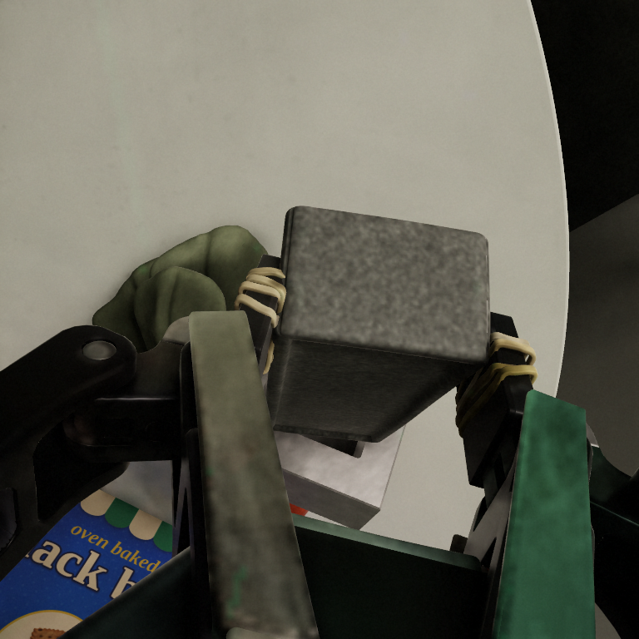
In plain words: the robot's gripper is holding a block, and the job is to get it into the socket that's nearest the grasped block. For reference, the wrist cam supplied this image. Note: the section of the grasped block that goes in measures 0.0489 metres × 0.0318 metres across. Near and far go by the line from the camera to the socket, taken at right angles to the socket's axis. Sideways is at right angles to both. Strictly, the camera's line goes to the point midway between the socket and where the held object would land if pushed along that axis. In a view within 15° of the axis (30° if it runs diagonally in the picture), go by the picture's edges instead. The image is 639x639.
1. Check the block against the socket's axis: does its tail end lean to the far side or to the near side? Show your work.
If it were straight, the block would be seen about 24° from end-on
It's seen about 14° from end-on
Its tail end leans 24 - 14 = 10° to the near side, so its leading end points to the far side
So: near side

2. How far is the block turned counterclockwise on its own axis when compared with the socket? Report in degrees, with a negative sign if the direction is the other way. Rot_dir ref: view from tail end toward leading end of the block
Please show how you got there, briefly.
Across its leading end, its midline runs from (269, 392) to (378, 405)
Matched to the socket, that would run from (273, 378) to (375, 420)
So it's rolled about 15° counterclockwise
So: 15

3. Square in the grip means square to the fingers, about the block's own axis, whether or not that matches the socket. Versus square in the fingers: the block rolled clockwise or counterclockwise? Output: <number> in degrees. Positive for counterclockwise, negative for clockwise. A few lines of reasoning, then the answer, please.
Across its leading end, its midline runs from (269, 392) to (378, 405)
Square in the fingers, that would run from (271, 386) to (377, 411)
So it's rolled about 7° counterclockwise
So: 7

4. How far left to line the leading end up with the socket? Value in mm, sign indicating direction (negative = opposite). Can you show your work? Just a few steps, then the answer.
Leading end at (324, 399), socket at (315, 399)
Gap along the axis ≈ 3.9 mm
Pushed straight in, it lands at (322, 402)
Its miss has a component of 8.0 px right
Scale that way ≈ 2.38 px/mm
Offset = 8.0 / 2.38 = 3.4 mm
So: 3.4
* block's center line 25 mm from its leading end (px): (331, 385)
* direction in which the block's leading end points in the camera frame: [-0.10, 0.34, 0.94]
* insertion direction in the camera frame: [-0.15, 0.49, 0.86]
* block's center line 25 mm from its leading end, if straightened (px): (334, 374)
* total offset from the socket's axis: 3.4 mm
